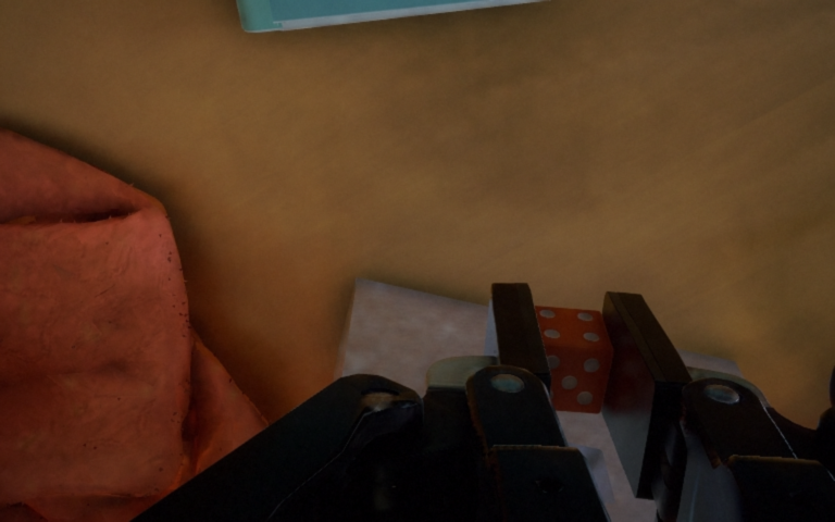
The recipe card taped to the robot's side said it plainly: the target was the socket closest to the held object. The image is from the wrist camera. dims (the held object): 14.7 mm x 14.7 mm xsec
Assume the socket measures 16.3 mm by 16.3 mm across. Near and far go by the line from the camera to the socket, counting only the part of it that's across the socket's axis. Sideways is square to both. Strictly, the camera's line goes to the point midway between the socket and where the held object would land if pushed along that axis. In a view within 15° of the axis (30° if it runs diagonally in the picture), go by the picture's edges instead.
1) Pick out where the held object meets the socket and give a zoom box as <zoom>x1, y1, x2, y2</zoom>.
<zoom>360, 252, 630, 522</zoom>
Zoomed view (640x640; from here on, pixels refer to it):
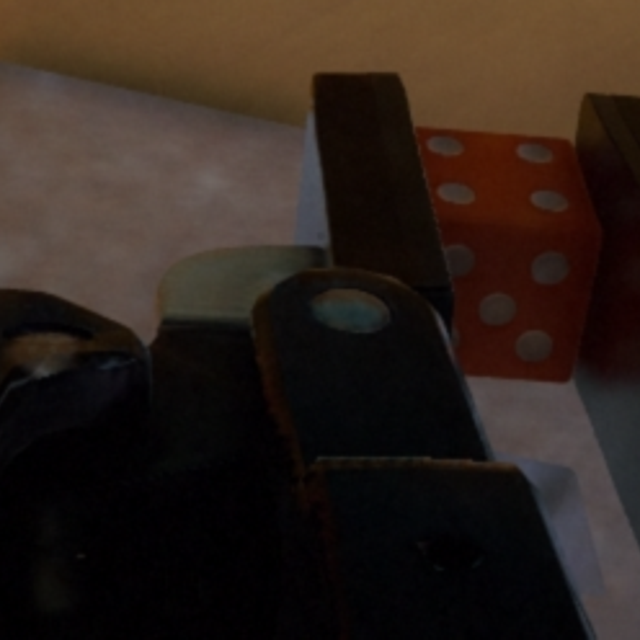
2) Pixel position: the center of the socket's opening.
(500, 512)
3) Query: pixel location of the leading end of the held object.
(468, 327)
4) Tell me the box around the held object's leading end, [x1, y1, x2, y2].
[371, 270, 572, 389]
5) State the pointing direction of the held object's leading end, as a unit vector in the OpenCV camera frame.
[-0.08, 0.89, 0.45]
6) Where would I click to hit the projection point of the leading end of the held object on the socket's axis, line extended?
(566, 360)
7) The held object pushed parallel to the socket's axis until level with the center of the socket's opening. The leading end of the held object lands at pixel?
(407, 480)
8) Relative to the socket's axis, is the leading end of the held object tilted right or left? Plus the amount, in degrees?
right, 9 degrees
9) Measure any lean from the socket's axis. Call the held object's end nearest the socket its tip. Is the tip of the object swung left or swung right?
It's swung right.
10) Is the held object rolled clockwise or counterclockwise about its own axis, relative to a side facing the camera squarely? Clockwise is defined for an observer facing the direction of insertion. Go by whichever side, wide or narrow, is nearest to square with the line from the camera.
counterclockwise
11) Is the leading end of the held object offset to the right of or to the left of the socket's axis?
left
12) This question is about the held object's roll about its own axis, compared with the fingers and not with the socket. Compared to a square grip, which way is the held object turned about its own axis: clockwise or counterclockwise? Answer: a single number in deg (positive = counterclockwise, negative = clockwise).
0
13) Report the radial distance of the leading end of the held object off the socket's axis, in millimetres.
8 mm
